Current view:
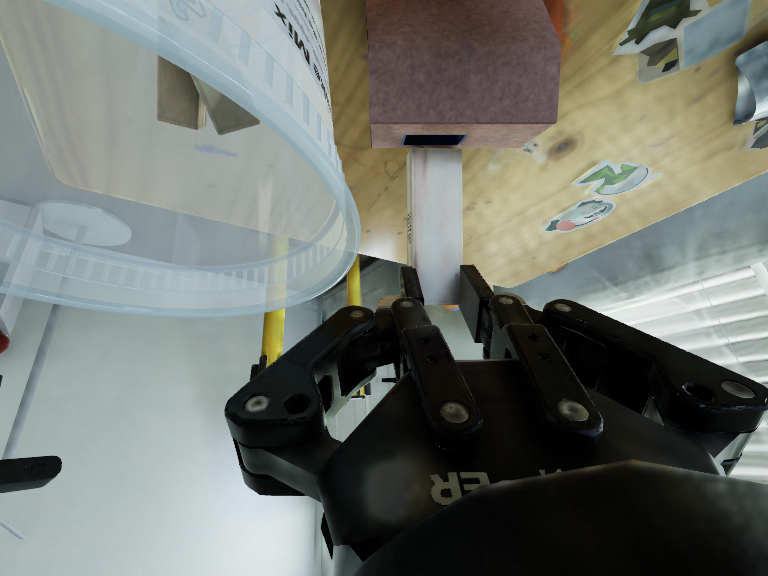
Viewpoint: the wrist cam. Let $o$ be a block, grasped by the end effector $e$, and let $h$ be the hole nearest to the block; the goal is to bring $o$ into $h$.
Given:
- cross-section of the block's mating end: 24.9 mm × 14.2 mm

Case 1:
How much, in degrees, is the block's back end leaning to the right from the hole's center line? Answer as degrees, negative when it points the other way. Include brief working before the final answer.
Leading end at (433, 152)
50 mm back along its center line: (434, 254)
If it were straight, that would be at (431, 254)
The difference has a component of 2.4 px to the right
At about 2.0 px/mm, that's 2.4 / 2.0 = 1.2 mm
Its back end leans asin(1.2 / 50) = 1° that way, so its leading end points to the left
Answer: +1
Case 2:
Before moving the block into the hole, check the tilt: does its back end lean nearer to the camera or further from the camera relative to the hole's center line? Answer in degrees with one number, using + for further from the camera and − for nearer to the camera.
-5
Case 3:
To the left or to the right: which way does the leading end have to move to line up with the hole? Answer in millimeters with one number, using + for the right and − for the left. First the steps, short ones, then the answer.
Leading end at (433, 152), hole at (433, 140)
Gap along the axis ≈ 3.4 mm
Pushed straight in, it lands at (433, 145)
Its miss has a component of 0.3 px to the right
Scale that way ≈ 2.11 px/mm
Offset = 0.3 / 2.11 = 0.1 mm
Answer: -0.1
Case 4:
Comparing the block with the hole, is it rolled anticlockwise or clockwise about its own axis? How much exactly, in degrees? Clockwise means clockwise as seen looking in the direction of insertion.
7° clockwise
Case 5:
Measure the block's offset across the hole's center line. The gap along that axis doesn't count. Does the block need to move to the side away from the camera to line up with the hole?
No
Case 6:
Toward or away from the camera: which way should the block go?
Toward the camera
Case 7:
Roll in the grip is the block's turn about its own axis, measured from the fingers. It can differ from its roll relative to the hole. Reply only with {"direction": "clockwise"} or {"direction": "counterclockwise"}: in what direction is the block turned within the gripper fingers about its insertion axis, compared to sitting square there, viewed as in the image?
{"direction": "clockwise"}
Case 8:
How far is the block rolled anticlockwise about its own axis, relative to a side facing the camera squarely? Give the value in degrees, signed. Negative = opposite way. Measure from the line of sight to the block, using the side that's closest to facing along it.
-16
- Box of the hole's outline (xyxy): [403, 134, 465, 145]
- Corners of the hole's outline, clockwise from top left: (406, 134), (465, 134), (457, 145), (403, 145)
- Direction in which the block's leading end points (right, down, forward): [-0.02, -1.00, -0.05]
